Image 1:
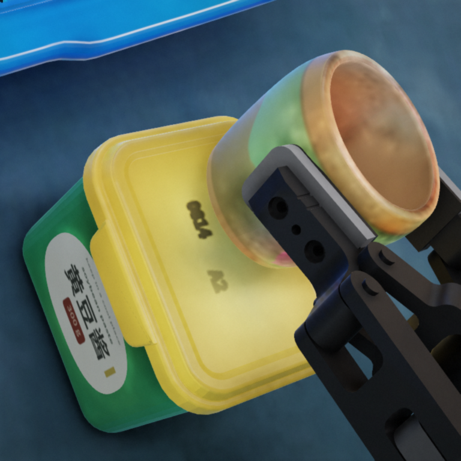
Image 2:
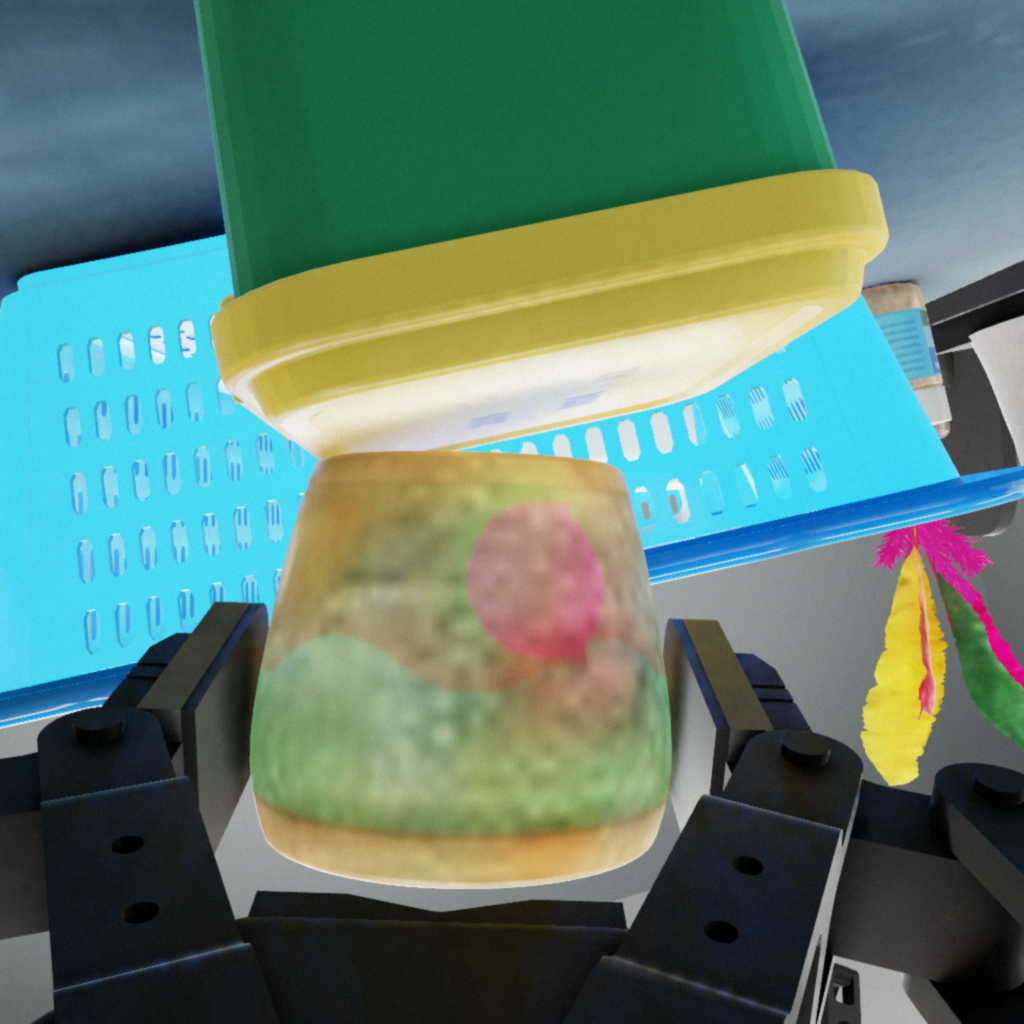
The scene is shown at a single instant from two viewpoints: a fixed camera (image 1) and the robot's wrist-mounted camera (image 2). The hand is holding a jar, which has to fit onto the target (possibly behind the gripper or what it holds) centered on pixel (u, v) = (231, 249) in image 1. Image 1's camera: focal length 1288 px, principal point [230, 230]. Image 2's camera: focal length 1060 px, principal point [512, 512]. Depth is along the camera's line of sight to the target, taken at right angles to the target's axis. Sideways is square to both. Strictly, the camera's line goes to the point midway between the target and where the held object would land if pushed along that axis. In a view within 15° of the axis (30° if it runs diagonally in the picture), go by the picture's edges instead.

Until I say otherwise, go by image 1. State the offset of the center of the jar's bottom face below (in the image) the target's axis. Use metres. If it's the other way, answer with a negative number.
-0.0085
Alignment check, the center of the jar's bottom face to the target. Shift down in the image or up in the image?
down
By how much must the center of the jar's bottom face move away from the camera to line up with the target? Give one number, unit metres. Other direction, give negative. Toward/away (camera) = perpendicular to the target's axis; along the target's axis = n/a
-0.0132
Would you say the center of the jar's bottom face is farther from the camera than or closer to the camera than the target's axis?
farther
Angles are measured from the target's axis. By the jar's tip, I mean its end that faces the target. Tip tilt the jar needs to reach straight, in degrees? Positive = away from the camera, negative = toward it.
+13.6°
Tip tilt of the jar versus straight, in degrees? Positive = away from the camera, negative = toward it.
-13.6°
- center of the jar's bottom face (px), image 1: [253, 204]
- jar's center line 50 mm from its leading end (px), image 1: [377, 137]
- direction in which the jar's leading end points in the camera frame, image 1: [-0.72, 0.39, 0.57]
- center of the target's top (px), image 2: [543, 404]
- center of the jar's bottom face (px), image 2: [469, 464]
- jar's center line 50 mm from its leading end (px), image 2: [461, 809]
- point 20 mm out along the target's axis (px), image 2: [575, 547]
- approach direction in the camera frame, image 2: [-0.22, -0.98, 0.02]
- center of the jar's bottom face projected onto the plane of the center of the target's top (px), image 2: [462, 430]
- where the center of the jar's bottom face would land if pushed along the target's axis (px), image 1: [244, 210]
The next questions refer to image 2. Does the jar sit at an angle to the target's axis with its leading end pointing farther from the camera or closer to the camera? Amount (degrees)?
farther, 0.8°
